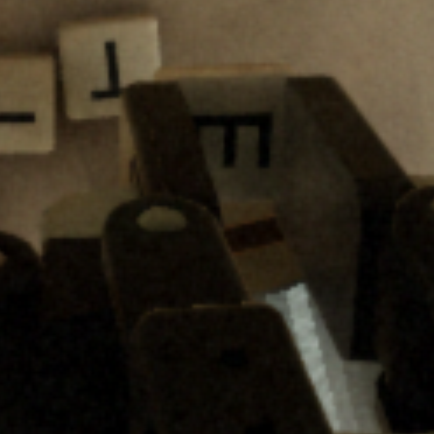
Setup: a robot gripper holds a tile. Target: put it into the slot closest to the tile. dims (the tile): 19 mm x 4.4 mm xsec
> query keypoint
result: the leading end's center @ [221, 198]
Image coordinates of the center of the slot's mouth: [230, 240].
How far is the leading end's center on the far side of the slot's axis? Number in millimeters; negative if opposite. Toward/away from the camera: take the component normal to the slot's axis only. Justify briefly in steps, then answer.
Leading end at [221, 198], slot at [230, 240]
Gap along the axis ≈ 10.6 mm
Pushed straight in, it lands at [239, 267]
Its miss has a component of 28.4 px towards the camera
Scale that way ≈ 2.7 px/mm
Offset = 28.4 / 2.7 = 10.5 mm
Answer: -10.5
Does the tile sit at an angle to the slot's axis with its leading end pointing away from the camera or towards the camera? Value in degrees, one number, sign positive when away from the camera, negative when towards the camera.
7
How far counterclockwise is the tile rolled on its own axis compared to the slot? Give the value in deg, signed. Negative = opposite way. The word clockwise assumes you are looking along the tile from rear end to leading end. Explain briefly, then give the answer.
Across its leading end, its midline runs from [153, 200] to [290, 196]
Matched to the slot, that would run from [153, 200] to [290, 196]
So it's rolled about 0°
Answer: 0
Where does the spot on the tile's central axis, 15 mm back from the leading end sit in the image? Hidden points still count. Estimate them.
[225, 97]
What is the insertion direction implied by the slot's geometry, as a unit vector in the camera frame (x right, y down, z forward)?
[0.28, 0.93, 0.22]
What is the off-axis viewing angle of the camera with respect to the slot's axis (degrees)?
68°
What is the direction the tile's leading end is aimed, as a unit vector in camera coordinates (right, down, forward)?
[0.04, 0.93, 0.36]
